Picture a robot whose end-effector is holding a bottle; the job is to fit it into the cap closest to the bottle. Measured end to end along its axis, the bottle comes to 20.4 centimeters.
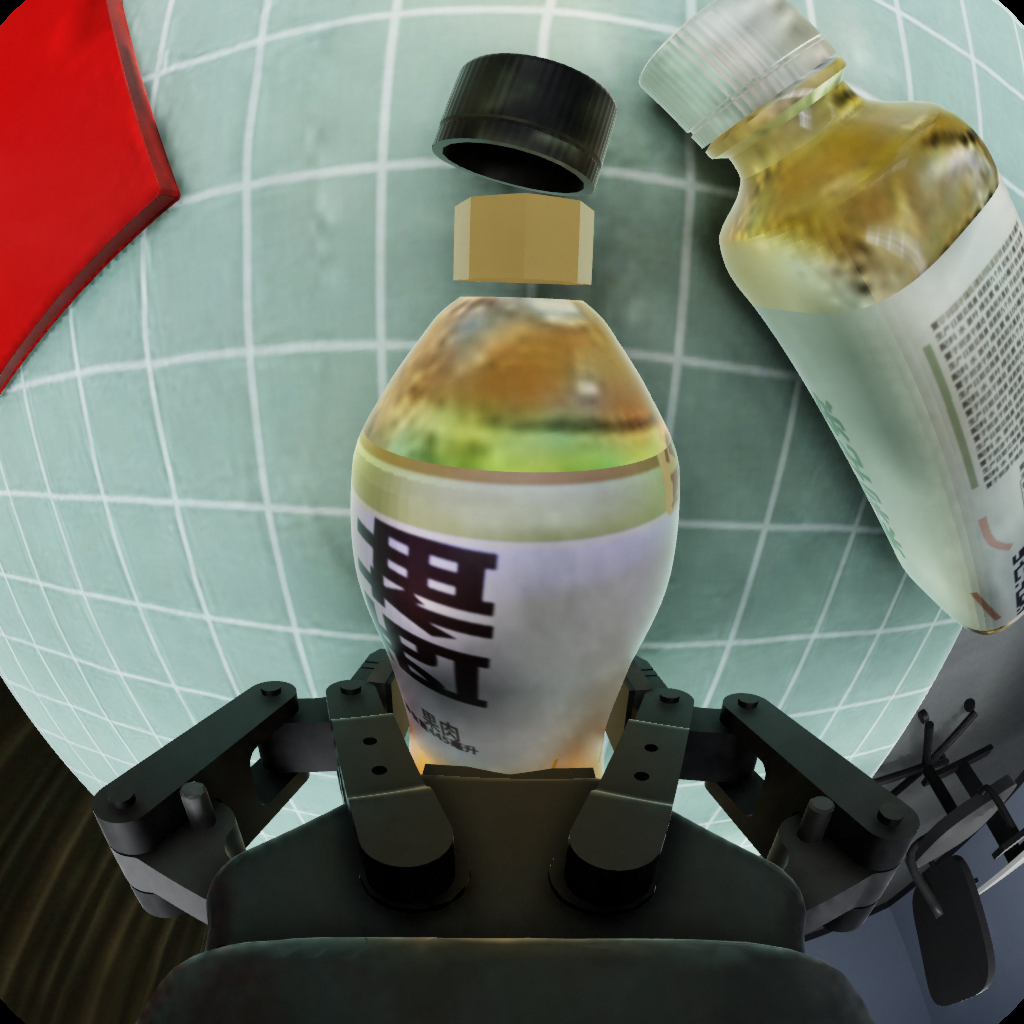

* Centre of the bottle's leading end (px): x=524, y=206
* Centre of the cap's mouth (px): x=513, y=168
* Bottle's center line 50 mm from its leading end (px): x=516, y=460
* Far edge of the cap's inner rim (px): x=510, y=183
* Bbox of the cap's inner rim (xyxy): [442, 142, 583, 193]
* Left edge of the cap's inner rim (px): x=442, y=152
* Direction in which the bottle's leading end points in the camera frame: [0.03, -0.90, -0.43]
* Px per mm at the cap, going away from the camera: 1.3
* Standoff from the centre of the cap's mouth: 6.9 mm
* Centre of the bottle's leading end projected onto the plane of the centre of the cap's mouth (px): x=534, y=174
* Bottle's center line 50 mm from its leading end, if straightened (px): x=456, y=452
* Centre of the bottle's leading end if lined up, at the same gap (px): x=503, y=201
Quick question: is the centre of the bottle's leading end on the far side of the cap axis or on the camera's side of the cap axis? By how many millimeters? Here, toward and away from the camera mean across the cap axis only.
Camera's side, 0.4 mm
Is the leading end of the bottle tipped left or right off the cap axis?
Left
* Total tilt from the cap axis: 14°
